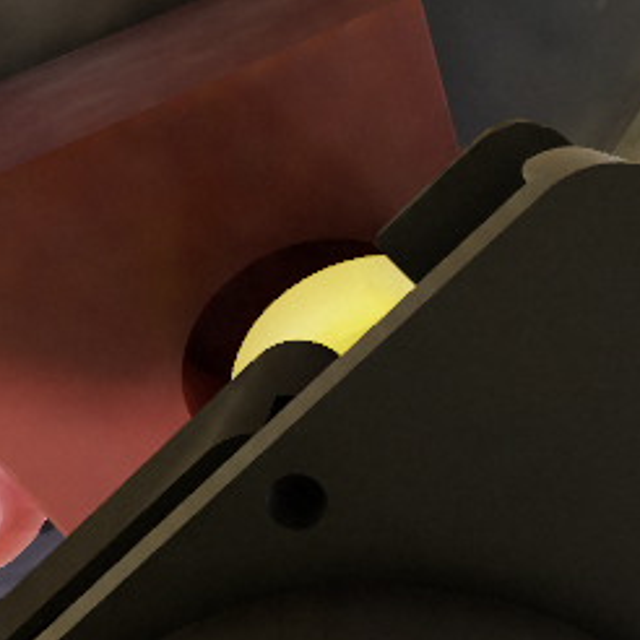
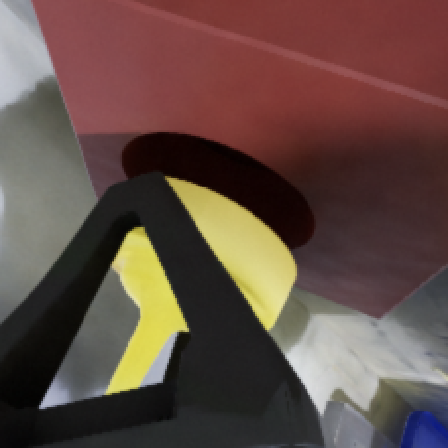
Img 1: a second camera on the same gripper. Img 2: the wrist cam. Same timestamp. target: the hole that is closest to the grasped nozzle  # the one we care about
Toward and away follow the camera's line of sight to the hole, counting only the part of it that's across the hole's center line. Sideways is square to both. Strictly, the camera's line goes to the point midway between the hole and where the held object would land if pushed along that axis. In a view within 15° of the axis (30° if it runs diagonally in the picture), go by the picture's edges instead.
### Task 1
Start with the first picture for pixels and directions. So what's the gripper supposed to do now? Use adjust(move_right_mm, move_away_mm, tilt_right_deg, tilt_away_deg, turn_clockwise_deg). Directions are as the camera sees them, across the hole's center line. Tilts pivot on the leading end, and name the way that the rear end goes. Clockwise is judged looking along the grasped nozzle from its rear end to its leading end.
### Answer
adjust(-7.0, 0.5, 2, -4, 0)
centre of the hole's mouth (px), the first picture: x=319, y=363
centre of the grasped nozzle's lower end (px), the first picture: x=363, y=370
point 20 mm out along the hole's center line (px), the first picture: x=352, y=424
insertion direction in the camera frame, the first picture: [-0.38, -0.48, 0.79]
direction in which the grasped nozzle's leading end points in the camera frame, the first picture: [-0.37, -0.55, 0.75]
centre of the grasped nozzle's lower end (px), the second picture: x=205, y=236
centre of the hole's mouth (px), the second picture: x=214, y=198
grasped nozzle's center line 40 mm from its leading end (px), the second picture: x=135, y=363
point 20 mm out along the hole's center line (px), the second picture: x=187, y=259
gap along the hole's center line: 9.1 mm
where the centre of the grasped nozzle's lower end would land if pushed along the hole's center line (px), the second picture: x=216, y=211
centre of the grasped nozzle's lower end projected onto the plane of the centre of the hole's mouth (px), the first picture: x=348, y=344
